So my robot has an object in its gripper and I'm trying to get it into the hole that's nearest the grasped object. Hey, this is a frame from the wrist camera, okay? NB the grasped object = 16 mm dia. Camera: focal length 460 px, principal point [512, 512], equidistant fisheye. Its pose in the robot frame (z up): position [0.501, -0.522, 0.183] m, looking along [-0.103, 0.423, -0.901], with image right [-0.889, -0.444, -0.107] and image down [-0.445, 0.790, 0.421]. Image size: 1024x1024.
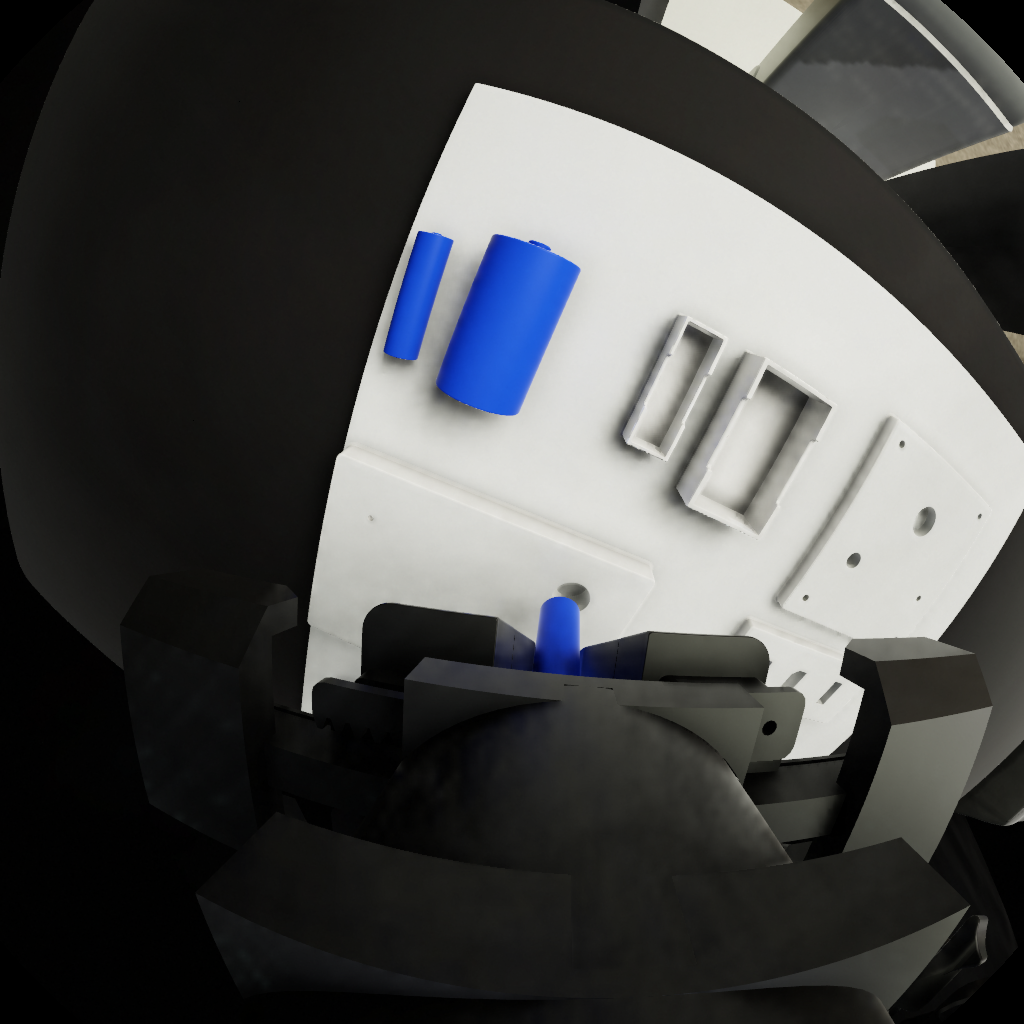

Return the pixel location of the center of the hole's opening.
[571, 598]
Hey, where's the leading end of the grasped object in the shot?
[559, 612]
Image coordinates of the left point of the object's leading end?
[539, 612]
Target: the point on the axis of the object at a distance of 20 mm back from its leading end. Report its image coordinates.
[557, 643]
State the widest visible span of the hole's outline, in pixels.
37 px
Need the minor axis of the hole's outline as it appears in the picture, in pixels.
30 px
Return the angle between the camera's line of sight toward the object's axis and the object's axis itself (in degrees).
35°
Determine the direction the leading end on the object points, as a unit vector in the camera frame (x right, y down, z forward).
[0.12, -0.38, 0.92]
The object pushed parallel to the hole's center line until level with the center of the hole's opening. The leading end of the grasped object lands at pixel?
[560, 582]
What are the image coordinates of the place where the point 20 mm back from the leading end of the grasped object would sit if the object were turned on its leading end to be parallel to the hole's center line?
[558, 645]
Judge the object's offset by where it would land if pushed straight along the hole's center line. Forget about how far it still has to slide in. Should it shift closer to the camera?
No
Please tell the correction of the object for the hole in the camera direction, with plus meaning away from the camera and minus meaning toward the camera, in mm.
+8.6 mm
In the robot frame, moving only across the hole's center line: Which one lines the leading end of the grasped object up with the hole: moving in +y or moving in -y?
+y
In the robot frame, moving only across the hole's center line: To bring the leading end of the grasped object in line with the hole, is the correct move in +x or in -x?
-x
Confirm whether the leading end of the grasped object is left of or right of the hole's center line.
Left
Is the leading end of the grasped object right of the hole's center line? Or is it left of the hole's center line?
Left
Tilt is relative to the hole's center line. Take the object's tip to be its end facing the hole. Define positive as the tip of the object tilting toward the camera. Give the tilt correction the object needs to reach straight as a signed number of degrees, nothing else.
2
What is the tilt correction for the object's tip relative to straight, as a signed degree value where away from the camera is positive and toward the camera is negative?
-2°
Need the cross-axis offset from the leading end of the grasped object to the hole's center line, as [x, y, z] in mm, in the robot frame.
[-8.4, 5.2, 0.0]
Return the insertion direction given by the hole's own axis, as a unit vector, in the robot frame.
[0.00, 0.00, -1.00]
